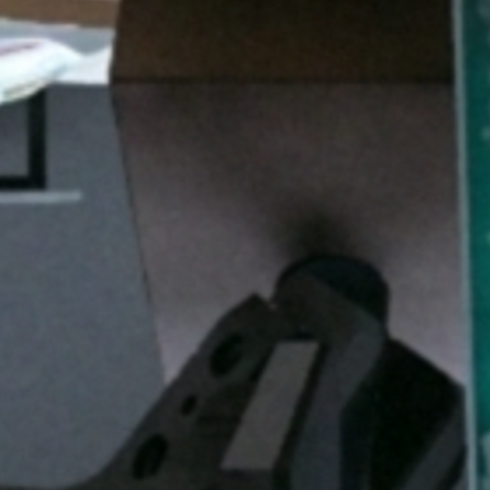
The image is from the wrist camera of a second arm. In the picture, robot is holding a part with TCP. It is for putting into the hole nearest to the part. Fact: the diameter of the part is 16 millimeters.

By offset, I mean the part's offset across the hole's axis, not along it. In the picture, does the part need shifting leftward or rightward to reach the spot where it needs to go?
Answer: It needs shifting leftward.

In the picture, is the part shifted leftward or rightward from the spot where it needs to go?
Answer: It's shifted rightward.

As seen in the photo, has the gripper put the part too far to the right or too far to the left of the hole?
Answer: It has put it too far to the right.

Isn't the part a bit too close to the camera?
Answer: Yes

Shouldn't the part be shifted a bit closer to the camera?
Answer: No

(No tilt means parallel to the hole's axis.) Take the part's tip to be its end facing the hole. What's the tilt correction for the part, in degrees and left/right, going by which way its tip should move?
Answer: 5.8° left

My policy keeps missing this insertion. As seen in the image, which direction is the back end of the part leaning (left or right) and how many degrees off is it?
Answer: Left, 5.8 degrees

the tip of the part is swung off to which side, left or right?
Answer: right
